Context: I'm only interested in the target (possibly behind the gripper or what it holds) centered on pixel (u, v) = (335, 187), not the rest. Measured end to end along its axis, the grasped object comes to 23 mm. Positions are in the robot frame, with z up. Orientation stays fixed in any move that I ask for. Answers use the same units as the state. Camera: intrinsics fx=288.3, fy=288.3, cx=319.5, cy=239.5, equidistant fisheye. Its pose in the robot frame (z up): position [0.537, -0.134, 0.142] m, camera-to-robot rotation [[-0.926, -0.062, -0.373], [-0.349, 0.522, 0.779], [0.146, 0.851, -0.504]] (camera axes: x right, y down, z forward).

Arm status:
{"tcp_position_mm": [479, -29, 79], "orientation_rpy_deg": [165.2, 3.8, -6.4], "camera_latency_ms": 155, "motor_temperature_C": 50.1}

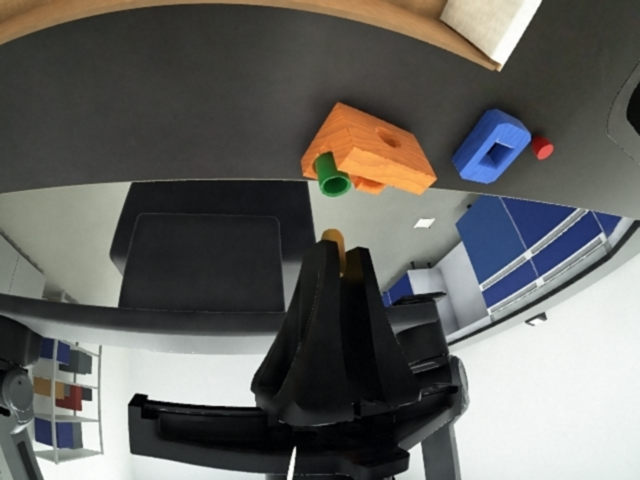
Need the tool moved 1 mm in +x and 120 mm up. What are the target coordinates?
[480, -29, 199]

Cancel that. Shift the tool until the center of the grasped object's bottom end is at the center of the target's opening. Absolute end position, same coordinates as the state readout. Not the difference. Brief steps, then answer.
Now at [479, -29, 79]
Move by [-8, -2, -30]
x: 479 - 8 = 471
y: -29 - 2 = -31
z: 79 - 30 = 49
Answer: [471, -31, 49]

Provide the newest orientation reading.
[165.2, 3.8, -6.4]
